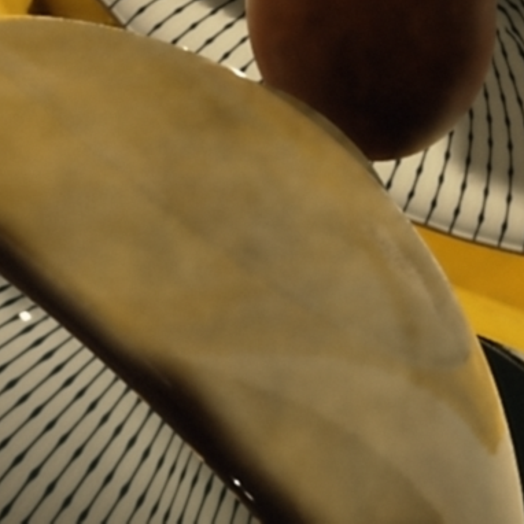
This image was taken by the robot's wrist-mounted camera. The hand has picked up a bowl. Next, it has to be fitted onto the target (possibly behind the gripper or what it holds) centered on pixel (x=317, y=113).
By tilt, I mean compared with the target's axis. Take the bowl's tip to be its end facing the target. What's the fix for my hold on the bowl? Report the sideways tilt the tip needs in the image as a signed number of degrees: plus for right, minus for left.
-5°
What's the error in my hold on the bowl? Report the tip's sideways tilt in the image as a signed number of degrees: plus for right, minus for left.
5°
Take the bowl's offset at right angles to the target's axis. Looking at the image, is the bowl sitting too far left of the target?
Yes
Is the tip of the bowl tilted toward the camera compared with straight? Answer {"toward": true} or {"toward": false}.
{"toward": false}
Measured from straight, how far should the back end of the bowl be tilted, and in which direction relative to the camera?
16°, away from the camera
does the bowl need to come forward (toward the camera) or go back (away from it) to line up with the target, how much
forward, 3.5 mm
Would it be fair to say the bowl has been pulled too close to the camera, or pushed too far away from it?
pushed
